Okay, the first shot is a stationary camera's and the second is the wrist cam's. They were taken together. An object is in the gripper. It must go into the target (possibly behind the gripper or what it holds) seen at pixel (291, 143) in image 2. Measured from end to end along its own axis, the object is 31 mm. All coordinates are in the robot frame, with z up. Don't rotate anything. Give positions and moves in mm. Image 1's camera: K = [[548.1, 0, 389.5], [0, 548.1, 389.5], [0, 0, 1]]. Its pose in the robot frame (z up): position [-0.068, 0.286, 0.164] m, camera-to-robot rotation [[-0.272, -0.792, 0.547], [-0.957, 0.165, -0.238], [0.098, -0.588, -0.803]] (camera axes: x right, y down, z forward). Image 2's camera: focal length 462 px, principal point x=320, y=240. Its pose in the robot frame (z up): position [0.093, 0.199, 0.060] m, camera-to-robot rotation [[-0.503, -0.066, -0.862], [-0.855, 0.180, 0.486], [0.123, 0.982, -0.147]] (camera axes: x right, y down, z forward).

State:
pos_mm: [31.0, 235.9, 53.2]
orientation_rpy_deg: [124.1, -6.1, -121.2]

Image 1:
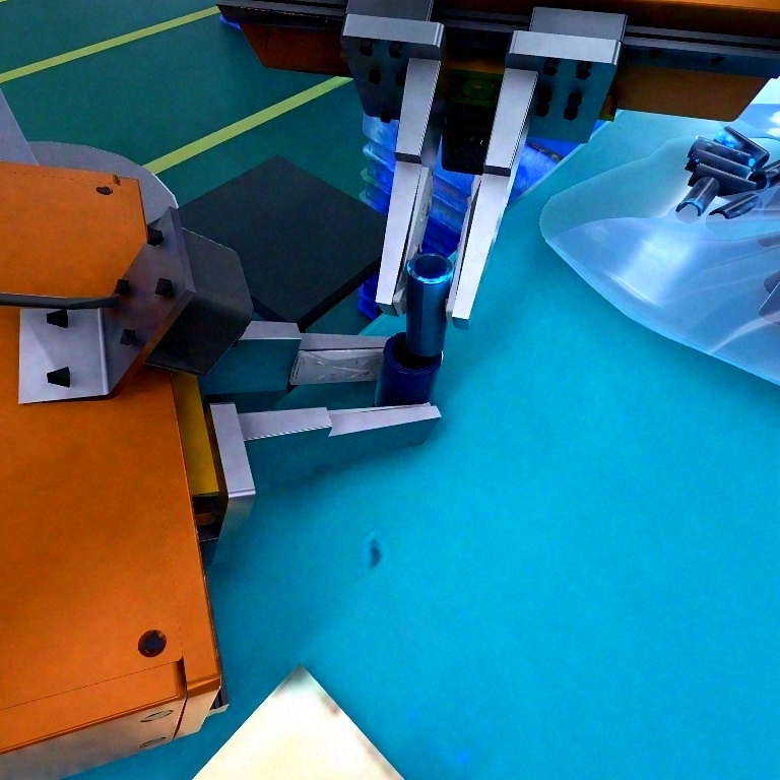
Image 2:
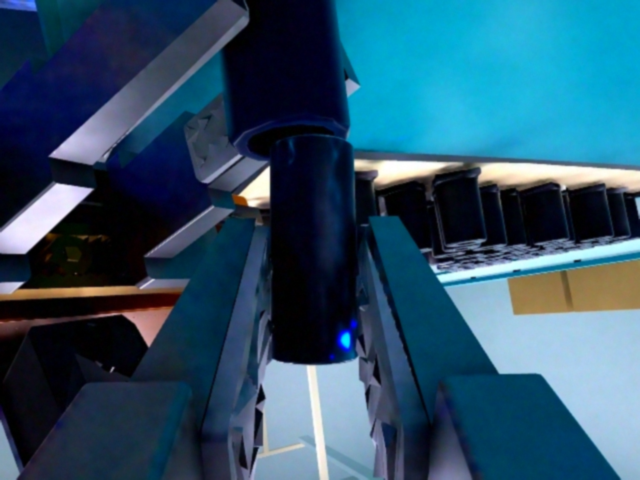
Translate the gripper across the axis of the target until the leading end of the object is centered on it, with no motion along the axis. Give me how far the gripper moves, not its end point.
[-1.2, 4.2, 0.0]
